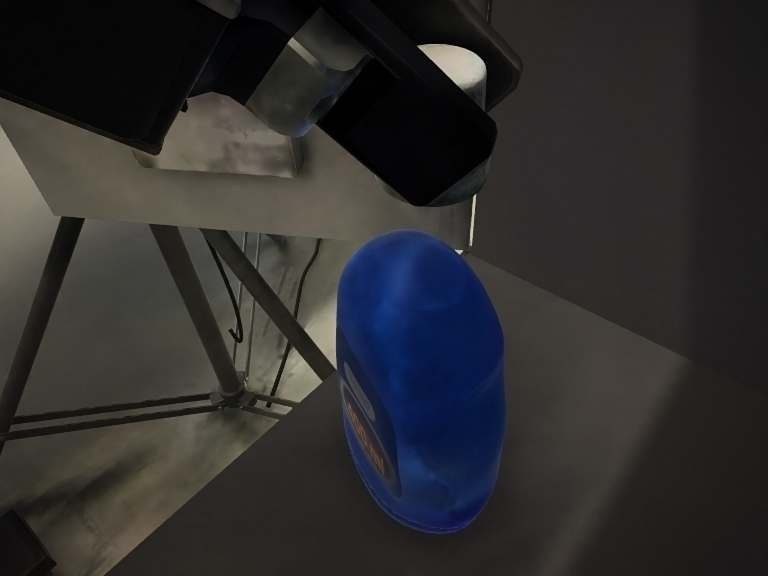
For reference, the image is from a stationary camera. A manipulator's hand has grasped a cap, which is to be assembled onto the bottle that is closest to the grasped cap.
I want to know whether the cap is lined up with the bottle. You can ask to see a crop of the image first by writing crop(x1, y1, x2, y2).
crop(250, 0, 600, 350)
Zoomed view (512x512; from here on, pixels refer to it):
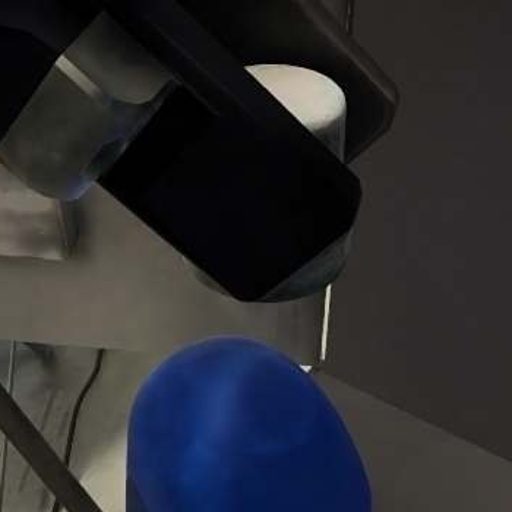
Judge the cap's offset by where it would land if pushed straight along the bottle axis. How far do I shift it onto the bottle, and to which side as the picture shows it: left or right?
5 mm to the left
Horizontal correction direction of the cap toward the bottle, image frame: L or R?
L
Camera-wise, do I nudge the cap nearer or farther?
farther
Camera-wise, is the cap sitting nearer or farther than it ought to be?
nearer
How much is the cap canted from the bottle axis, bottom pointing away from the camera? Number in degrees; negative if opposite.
2
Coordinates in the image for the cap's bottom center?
(265, 251)
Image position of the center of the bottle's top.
(236, 370)
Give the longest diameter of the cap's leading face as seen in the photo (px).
165
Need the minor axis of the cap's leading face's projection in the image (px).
100
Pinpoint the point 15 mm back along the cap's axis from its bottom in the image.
(269, 163)
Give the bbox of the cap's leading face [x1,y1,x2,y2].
[183, 204, 348, 304]
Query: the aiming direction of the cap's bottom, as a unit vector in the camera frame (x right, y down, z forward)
[0.02, 0.67, 0.74]
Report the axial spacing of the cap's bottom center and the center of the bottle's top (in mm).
27
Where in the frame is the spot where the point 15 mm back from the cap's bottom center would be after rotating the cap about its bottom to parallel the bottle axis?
(266, 160)
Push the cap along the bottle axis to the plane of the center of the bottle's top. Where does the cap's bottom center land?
(262, 379)
